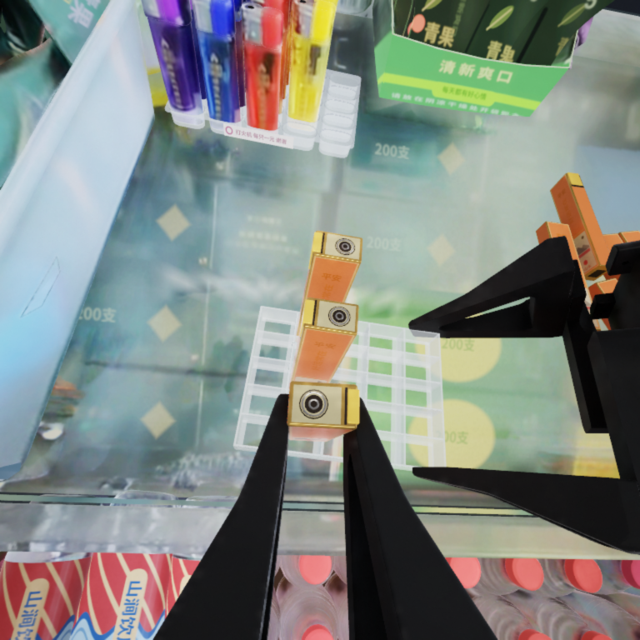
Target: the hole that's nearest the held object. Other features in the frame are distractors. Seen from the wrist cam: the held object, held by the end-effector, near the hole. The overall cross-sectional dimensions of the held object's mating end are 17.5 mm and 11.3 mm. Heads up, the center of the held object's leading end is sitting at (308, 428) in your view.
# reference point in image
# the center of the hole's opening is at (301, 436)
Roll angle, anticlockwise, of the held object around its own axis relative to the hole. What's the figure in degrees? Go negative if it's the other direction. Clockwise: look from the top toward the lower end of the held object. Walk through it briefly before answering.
Across its lower end, its midline runs from (289, 427) to (327, 429)
Matched to the hole, that would run from (289, 425) to (327, 430)
So it's rolled about 4° anticlockwise
Answer: 4
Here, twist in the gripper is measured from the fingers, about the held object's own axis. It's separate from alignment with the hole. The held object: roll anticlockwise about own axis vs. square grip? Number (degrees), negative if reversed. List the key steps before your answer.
Across its lower end, its midline runs from (289, 427) to (327, 429)
Square in the fingers, that would run from (289, 427) to (327, 428)
So it's rolled about 1° clockwise
Answer: -1
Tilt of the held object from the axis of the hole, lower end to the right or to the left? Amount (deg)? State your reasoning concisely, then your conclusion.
Lower end at (308, 428)
50 mm back along its center line: (315, 417)
If it were straight, that would be at (325, 402)
The difference has a component of 9.6 px to the left
At about 2.99 px/mm, that's 9.6 / 2.99 = 3.2 mm
Its top leans asin(3.2 / 50) = 4° that way, so its lower end points to the right
Answer: 4 deg right
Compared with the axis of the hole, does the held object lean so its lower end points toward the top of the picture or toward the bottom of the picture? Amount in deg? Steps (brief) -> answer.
Lower end at (308, 428)
50 mm back along its center line: (315, 417)
If it were straight, that would be at (325, 402)
The difference has a component of 14.1 px toward the bottom of the picture
At about 3.04 px/mm, that's 14.1 / 3.04 = 4.6 mm
Its top leans asin(4.6 / 50) = 5° that way, so its lower end points toward the top of the picture
Answer: 5 deg up
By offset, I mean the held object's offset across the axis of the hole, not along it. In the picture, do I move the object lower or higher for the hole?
Move it lower in the picture.
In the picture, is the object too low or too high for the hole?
It's too high in the picture.
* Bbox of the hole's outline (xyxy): [279, 419, 323, 454]
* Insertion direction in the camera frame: [-0.14, 0.43, 0.89]
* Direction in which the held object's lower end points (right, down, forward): [-0.07, 0.35, 0.94]
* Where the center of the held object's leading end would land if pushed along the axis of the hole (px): (308, 428)
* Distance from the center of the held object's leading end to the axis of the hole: 4.7 mm
